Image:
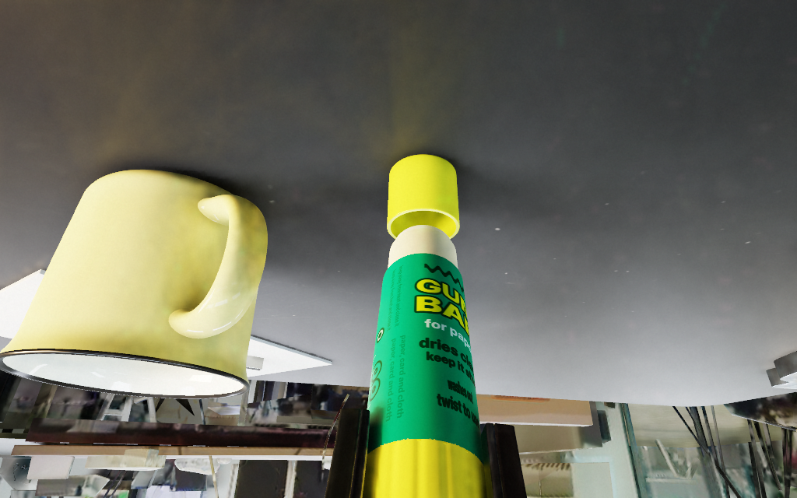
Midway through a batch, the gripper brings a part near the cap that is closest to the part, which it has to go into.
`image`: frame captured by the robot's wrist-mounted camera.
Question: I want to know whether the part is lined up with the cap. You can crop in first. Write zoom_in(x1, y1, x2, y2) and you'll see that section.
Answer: zoom_in(200, 118, 580, 498)
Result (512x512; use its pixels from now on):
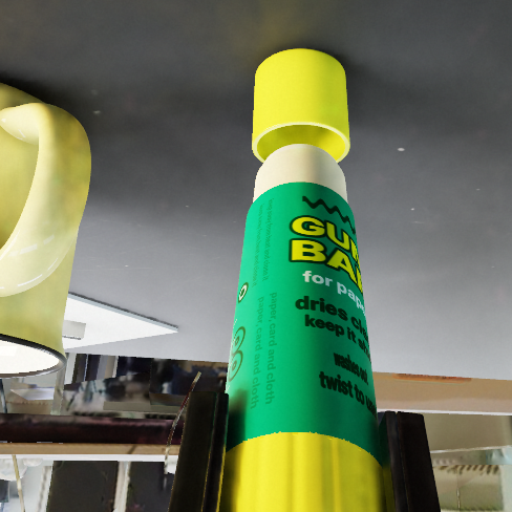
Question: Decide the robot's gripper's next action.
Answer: Swing the part's tail end 27° to the far side, pivoting on its leading end. Then slide it straight in.
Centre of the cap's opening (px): (300, 148)
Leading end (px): (300, 177)
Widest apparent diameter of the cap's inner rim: 88 px
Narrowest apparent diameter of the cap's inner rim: 45 px
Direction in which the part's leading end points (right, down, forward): [0.05, -0.57, 0.82]
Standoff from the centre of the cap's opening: 10 mm
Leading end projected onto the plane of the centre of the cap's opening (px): (300, 149)
